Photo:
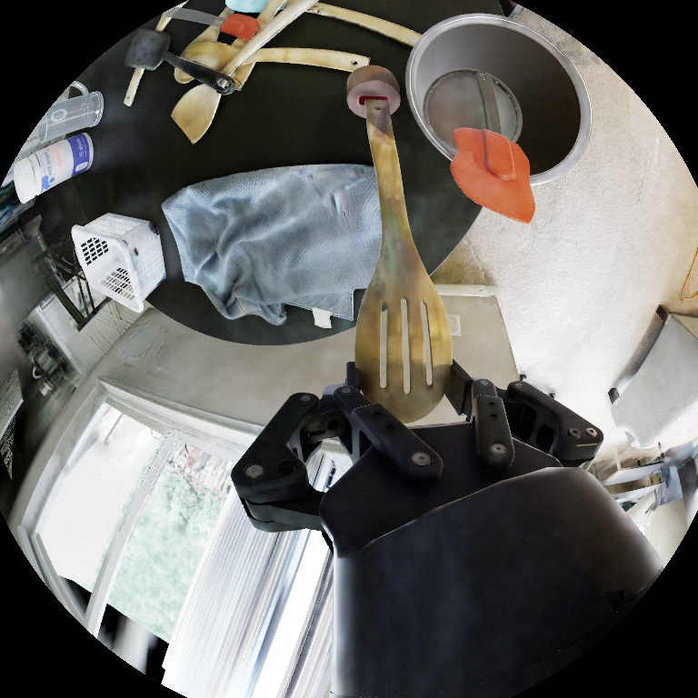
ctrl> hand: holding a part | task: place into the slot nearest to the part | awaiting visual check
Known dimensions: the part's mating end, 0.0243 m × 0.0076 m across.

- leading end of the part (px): (376, 101)
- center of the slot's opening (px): (373, 100)
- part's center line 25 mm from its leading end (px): (378, 113)
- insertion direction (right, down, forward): [0.00, -1.00, 0.06]
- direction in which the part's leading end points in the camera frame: [-0.02, -0.99, 0.11]
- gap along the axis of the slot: 2.1 mm
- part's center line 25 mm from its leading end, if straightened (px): (378, 114)
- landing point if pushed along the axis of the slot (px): (376, 100)
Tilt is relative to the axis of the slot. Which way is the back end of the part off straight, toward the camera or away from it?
Toward the camera, by 3°.
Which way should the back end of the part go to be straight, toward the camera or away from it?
Away from the camera, by 3°.
